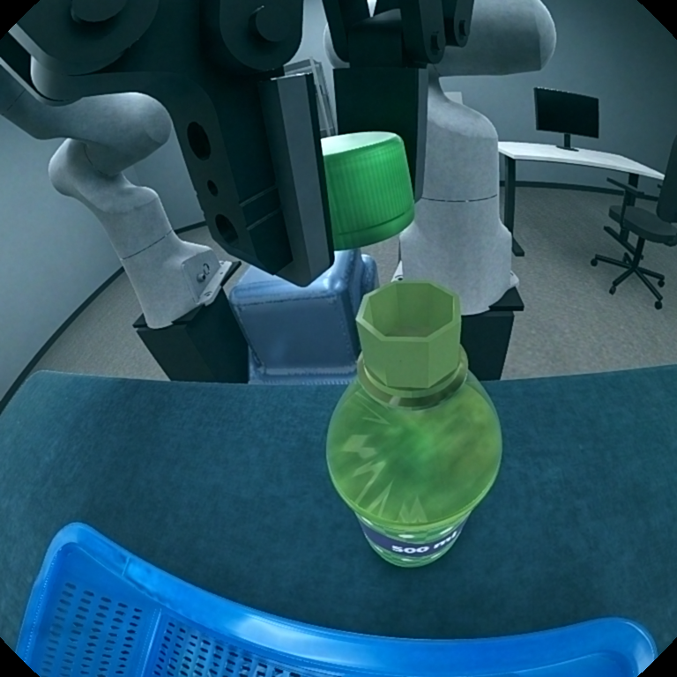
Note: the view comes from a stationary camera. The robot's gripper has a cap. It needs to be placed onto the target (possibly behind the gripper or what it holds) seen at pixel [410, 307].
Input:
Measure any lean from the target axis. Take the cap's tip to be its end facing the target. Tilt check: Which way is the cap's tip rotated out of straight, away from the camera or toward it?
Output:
The tip is rotated 3° away from the camera.
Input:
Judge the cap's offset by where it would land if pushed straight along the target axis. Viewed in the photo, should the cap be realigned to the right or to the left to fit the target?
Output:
Right
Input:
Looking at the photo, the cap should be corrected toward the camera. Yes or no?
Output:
Yes
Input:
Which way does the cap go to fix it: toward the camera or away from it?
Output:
Toward the camera, 12 mm.
